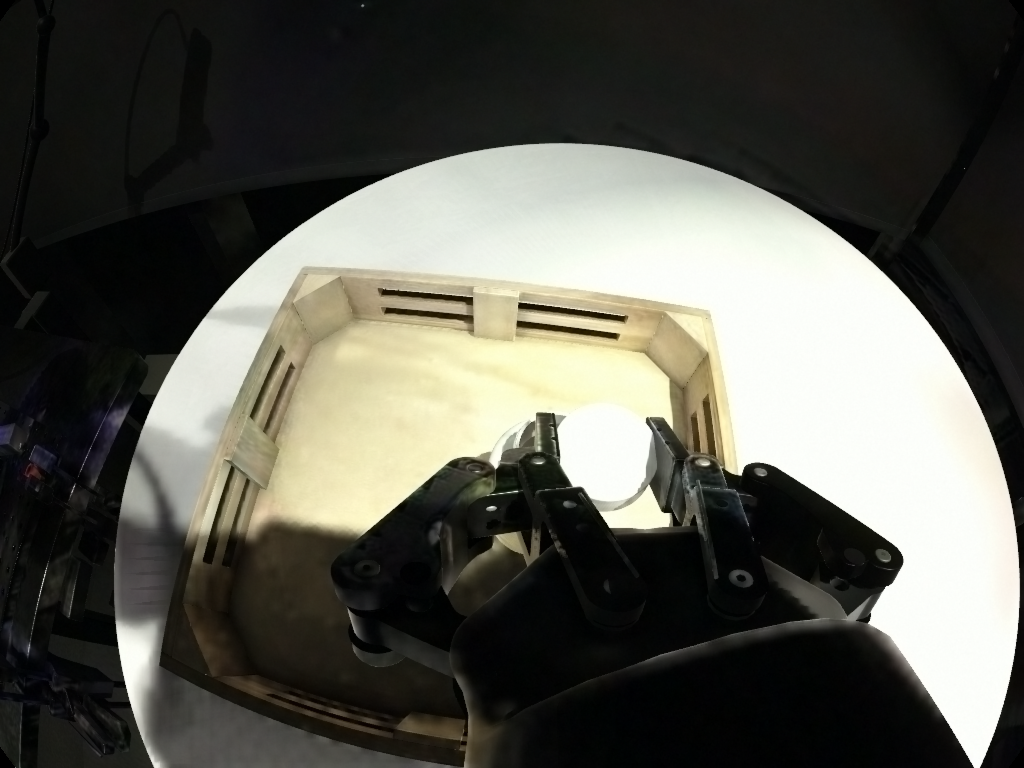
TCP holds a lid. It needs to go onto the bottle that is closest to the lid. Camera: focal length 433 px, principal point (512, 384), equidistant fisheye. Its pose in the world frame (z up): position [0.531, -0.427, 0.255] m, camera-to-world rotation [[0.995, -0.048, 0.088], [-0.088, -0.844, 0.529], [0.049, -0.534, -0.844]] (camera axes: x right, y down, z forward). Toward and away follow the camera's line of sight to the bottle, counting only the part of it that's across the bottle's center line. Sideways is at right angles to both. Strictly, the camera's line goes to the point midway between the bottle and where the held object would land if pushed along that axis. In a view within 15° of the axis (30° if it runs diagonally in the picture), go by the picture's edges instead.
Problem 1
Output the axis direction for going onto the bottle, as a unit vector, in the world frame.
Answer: [0.00, 0.00, -1.00]
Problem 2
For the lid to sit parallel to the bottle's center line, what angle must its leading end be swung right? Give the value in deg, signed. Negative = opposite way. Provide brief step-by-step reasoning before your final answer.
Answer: Leading end at (601, 462)
10 mm back along its center line: (606, 450)
If it were straight, that would be at (607, 451)
The difference has a component of 1.7 px left
At about 2.73 px/mm, that's 1.7 / 2.73 = 0.6 mm
Its back end leans asin(0.6 / 10) = 3° that way, so its leading end points right
=> -3
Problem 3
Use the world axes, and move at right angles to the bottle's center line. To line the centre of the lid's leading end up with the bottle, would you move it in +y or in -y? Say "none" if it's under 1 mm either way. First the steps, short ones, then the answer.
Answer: Move right ≈ -17.4 mm, along [0.84, -0.54, 0.00]
Move away from the camera ≈ 0.6 mm, along [0.54, 0.84, 0.00]
y: -17.4 × -0.54 + 0.6 × 0.84 = 9.9 mm
=> +y
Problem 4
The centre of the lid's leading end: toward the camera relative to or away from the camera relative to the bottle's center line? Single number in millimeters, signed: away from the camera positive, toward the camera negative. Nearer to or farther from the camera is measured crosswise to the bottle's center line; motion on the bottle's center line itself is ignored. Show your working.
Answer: Leading end at (601, 462), bottle at (558, 448)
Gap along the axis ≈ 6.8 mm
Pushed straight on, it lands at (597, 468)
Its miss has a component of 1.3 px toward the camera
Scale that way ≈ 2.28 px/mm
Offset = 1.3 / 2.28 = 0.6 mm
=> -0.6
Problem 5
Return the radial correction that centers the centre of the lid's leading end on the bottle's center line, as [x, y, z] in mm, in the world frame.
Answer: [-14.4, 9.9, 0.0]
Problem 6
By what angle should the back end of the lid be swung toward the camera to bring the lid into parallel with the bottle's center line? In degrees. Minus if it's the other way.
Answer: 1
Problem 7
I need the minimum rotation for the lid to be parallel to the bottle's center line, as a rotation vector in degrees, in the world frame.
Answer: [2, 3, 0]
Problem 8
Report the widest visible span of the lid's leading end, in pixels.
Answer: 104 px
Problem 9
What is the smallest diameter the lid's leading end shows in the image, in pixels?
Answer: 93 px
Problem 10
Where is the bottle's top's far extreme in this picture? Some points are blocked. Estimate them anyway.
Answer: (575, 414)
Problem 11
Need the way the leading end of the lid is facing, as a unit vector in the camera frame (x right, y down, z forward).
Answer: [0.00, 0.57, 0.82]
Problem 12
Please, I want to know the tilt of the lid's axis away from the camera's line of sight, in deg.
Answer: 27 degrees
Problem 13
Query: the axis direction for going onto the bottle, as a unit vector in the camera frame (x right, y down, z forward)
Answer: [-0.05, 0.53, 0.84]
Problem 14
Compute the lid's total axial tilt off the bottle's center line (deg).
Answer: 4 degrees
